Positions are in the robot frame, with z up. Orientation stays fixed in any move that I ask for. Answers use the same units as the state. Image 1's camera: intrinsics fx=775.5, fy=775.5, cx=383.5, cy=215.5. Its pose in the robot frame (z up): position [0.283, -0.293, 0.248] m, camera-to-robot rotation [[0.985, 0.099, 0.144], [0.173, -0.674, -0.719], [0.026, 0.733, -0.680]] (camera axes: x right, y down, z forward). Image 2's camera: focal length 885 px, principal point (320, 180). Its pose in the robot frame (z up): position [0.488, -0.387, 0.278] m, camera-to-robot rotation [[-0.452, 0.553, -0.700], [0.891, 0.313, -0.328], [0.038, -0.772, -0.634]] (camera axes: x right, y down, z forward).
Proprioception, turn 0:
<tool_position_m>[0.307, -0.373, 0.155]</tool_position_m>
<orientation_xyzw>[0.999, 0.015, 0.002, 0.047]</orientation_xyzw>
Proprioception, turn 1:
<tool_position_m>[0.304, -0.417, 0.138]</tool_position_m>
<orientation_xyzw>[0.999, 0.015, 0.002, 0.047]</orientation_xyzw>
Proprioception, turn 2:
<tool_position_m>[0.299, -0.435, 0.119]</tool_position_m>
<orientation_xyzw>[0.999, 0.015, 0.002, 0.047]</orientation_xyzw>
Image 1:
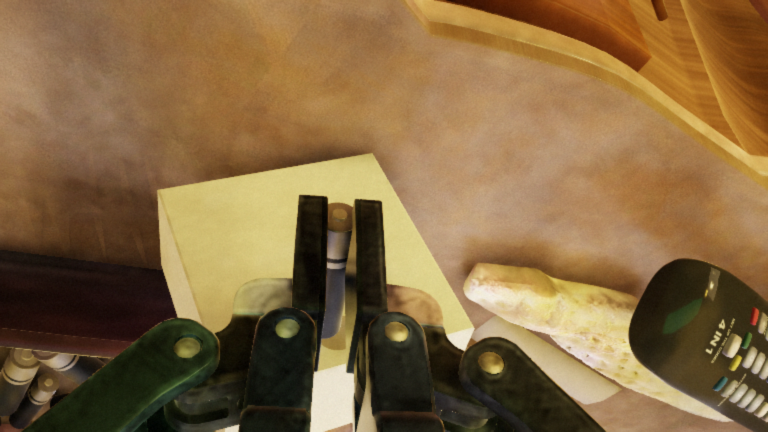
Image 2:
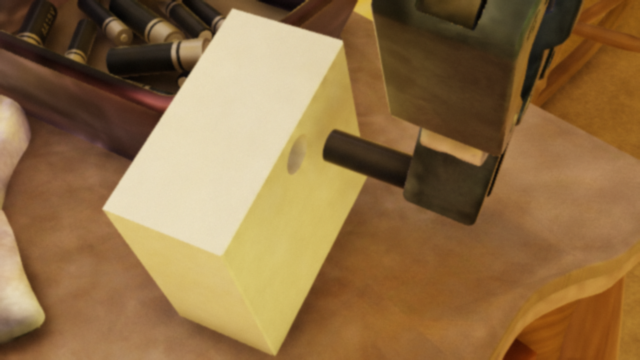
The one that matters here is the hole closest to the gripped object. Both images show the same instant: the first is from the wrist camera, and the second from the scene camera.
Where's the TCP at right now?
[0.299, -0.435, 0.119]
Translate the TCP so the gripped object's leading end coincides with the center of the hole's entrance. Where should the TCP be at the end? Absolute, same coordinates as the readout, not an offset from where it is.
[0.304, -0.443, 0.116]
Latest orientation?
[0.999, 0.015, 0.002, 0.047]
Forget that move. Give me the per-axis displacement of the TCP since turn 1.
[-0.005, -0.018, -0.019]
